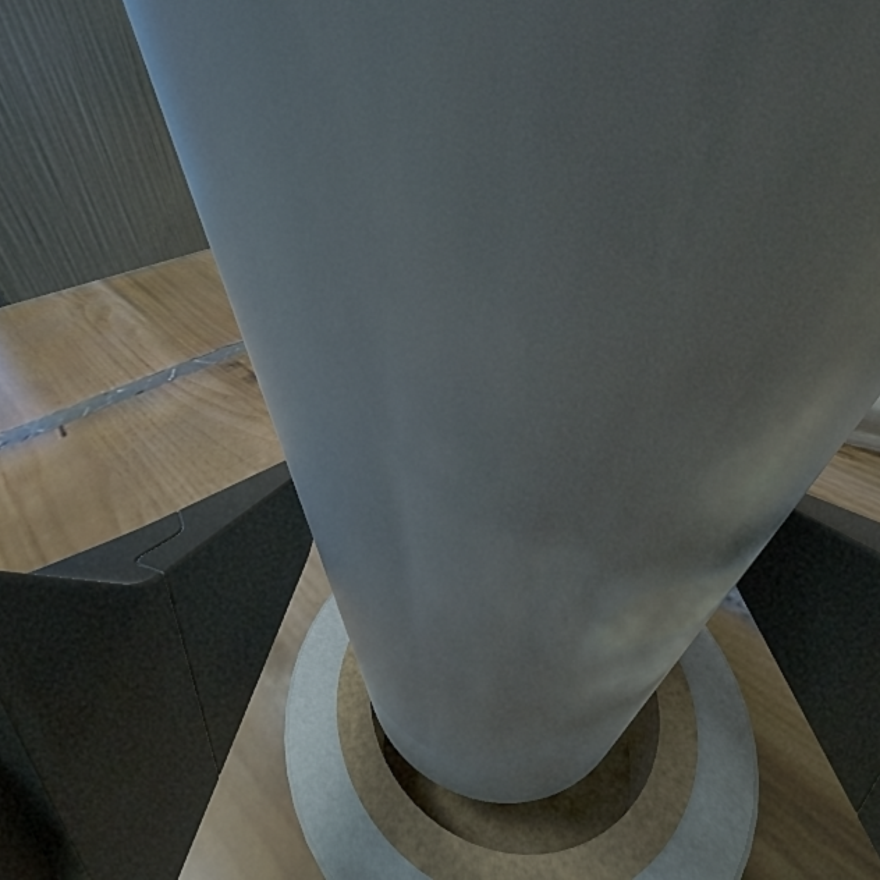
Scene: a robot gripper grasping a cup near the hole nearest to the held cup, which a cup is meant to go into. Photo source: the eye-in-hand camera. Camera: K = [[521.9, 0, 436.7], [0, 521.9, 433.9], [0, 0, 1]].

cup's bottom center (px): [494, 655]
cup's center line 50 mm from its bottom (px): [508, 540]
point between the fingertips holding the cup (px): [502, 482]
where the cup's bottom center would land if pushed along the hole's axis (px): [493, 657]
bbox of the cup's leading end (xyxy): [367, 554, 624, 803]
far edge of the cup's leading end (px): [505, 554]
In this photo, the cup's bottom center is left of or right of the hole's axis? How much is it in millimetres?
left, 5.2 mm
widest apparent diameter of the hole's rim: 304 px
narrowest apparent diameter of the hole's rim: 274 px
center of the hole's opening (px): [510, 678]
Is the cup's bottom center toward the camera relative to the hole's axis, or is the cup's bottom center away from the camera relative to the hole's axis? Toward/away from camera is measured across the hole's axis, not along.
away
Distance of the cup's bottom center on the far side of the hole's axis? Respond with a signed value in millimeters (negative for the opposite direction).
5.2
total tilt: 1.4°
